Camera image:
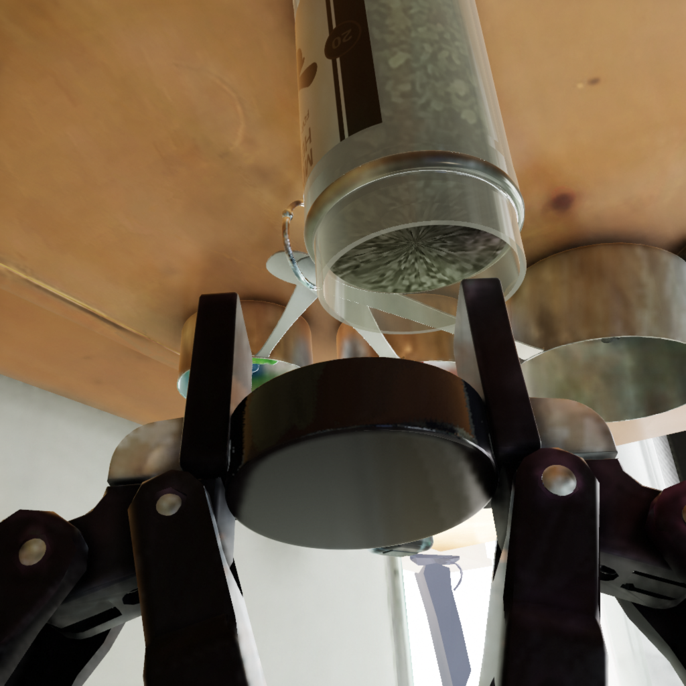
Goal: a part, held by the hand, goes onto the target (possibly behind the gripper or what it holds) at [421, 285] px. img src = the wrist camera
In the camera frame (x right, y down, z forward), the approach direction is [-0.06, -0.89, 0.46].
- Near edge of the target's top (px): (420, 221)
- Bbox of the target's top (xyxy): [316, 220, 525, 334]
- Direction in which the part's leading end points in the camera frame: [-0.06, -0.79, 0.61]
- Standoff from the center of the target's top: 29 mm
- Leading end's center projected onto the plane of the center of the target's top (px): (346, 291)
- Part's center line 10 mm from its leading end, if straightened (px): (361, 489)
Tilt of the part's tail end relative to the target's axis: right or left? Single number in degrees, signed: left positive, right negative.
-1
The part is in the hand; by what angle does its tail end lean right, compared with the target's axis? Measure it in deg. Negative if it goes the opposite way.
1
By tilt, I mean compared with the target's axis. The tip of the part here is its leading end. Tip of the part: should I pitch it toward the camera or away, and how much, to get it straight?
Toward, 10°
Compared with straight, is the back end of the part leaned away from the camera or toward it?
Toward the camera
